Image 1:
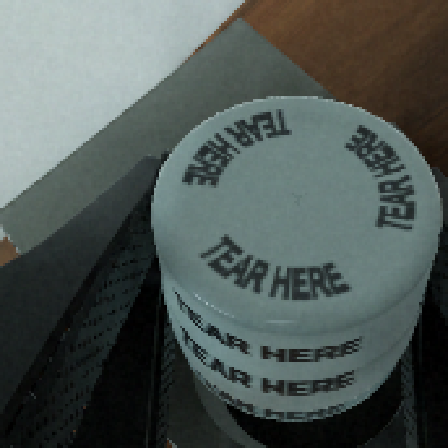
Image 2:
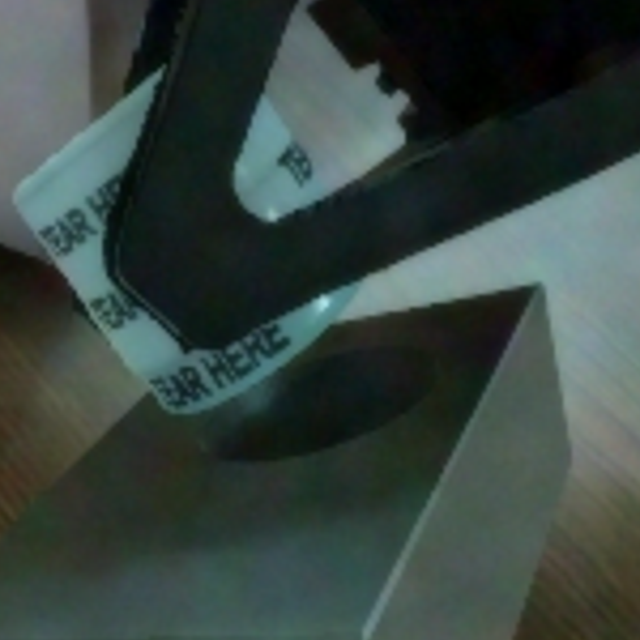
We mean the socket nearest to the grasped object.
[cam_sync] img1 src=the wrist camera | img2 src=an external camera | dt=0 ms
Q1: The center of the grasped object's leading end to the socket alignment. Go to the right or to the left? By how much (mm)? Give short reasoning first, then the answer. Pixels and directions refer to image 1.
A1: Leading end at (292, 319), socket at (301, 357)
Gap along the axis ≈ 10.6 mm
Pushed straight in, it lands at (299, 330)
Its miss has a component of 2.0 px to the left
Scale that way ≈ 6.57 px/mm
Offset = 2.0 / 6.57 = 0.3 mm
=> 0.3 mm right
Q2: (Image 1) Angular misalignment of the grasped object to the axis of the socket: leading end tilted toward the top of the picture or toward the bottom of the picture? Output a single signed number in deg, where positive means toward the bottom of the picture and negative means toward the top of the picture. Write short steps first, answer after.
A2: Leading end at (292, 319)
30 mm back along its center line: (297, 209)
If it were straight, that would be at (260, 274)
The difference has a component of 68.6 px toward the top of the picture
At about 8.89 px/mm, that's 68.6 / 8.89 = 7.7 mm
Its rear end leans asin(7.7 / 30) = 15° that way, so its leading end points toward the bottom of the picture
=> 15
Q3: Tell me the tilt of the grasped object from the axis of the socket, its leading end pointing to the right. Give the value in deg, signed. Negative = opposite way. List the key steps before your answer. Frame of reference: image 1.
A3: Leading end at (292, 319)
30 mm back along its center line: (297, 209)
If it were straight, that would be at (260, 274)
The difference has a component of 33.6 px to the right
At about 9.54 px/mm, that's 33.6 / 9.54 = 3.5 mm
Its rear end leans asin(3.5 / 30) = 7° that way, so its leading end points to the left
=> -7
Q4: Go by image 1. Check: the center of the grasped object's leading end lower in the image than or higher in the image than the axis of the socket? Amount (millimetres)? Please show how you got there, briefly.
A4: Leading end at (292, 319), socket at (301, 357)
Gap along the axis ≈ 10.6 mm
Pushed straight in, it lands at (299, 330)
Its miss has a component of 26.7 px toward the top of the picture
Scale that way ≈ 6.1 px/mm
Offset = 26.7 / 6.1 = 4.4 mm
=> 4.4 mm higher
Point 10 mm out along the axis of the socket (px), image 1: (294, 349)
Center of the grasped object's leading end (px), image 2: (265, 340)
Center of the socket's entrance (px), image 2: (316, 400)
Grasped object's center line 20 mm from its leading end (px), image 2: (174, 205)
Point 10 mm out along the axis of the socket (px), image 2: (295, 331)
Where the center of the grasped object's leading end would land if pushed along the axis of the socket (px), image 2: (288, 414)
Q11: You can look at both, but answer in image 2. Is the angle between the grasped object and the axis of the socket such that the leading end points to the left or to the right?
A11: Right
